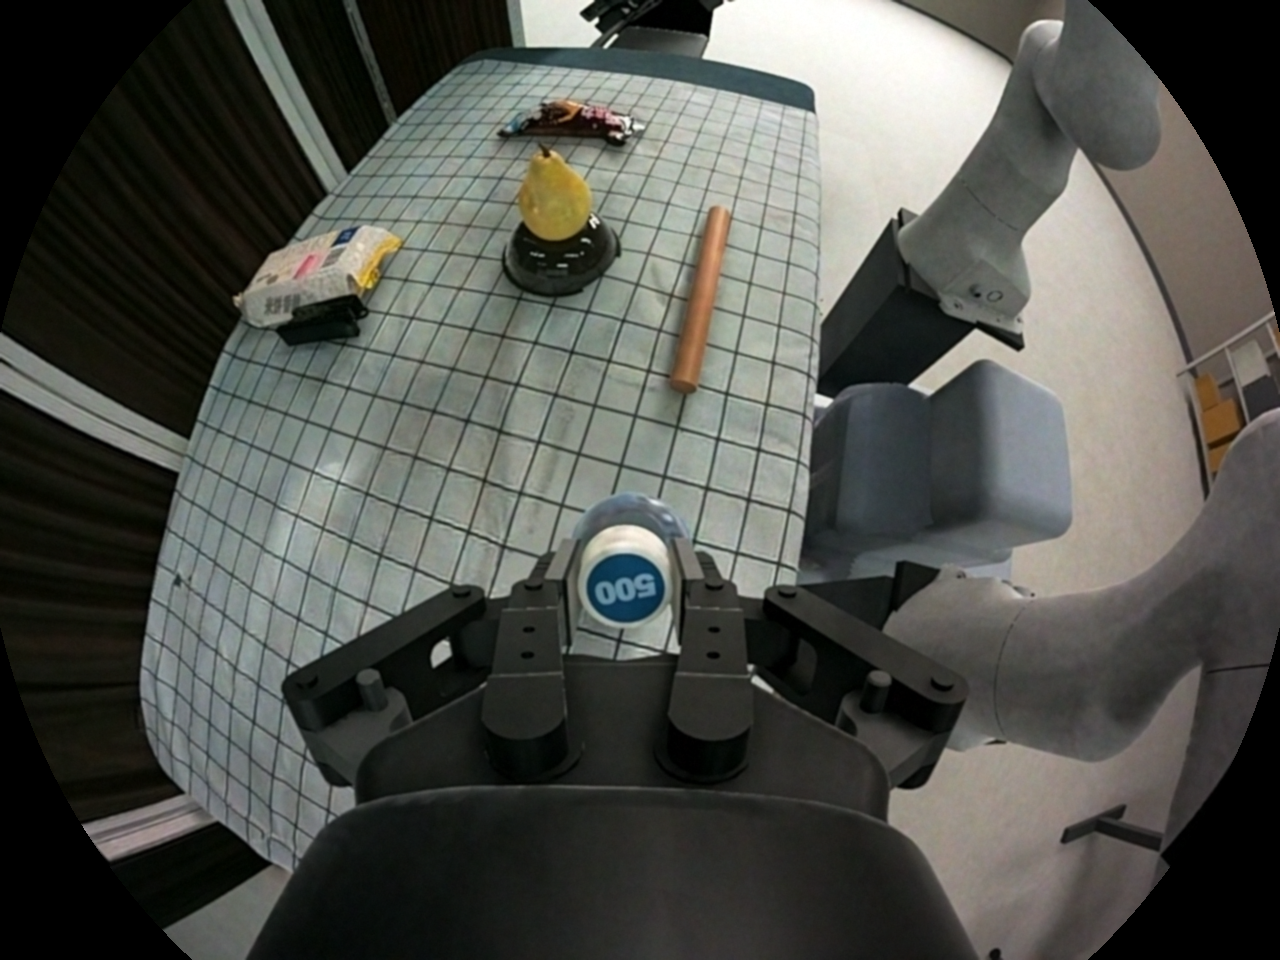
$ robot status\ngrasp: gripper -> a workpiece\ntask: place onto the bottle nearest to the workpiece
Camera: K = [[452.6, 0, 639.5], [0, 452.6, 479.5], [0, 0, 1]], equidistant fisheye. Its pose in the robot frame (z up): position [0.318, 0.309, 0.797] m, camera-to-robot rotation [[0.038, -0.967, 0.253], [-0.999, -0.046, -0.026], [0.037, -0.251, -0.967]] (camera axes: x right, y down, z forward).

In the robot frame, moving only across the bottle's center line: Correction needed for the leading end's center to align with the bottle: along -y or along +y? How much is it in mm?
-y, 2 mm
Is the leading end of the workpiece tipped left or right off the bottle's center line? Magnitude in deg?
right, 1°
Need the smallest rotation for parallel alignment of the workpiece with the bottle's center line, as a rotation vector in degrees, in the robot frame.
[0, 27, 0]
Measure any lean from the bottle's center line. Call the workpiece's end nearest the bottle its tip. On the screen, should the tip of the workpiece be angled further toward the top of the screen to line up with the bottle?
No
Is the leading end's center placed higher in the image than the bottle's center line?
no
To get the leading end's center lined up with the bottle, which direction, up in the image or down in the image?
up
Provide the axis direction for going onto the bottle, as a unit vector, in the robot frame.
[0.00, 0.00, -1.00]
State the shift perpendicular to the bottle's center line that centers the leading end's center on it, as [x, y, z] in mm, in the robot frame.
[11.0, -2.5, 0.0]
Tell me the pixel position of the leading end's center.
(625, 567)
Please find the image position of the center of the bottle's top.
(633, 542)
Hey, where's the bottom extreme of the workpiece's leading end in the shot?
(625, 606)
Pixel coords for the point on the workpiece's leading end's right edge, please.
(670, 567)
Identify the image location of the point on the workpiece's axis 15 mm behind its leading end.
(625, 586)
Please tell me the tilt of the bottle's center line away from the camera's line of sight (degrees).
7°
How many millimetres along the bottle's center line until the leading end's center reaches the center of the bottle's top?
Unclear from nearly end-on: roughly 9 to 28 mm. A side view would settle it.
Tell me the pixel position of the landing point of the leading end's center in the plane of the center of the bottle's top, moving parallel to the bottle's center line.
(625, 570)
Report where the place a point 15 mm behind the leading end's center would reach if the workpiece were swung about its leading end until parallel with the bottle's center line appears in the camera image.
(626, 564)
